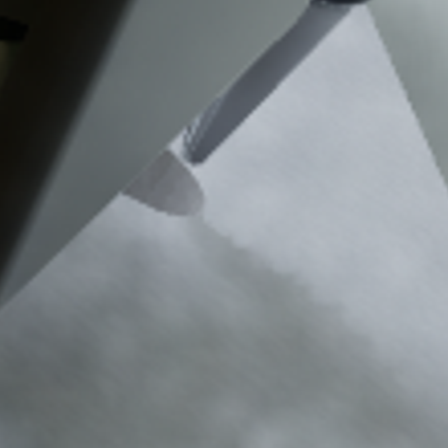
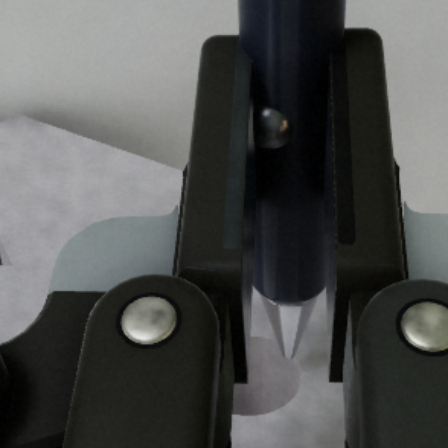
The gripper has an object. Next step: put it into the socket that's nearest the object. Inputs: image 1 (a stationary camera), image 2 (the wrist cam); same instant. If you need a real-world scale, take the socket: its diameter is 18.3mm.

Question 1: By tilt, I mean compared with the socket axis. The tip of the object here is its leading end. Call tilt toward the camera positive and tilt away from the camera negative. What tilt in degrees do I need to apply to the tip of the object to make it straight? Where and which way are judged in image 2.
+7°

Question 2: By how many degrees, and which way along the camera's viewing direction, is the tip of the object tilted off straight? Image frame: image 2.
7° away from the camera

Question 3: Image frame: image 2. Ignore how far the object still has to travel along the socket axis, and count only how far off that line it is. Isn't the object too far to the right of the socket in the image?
Yes
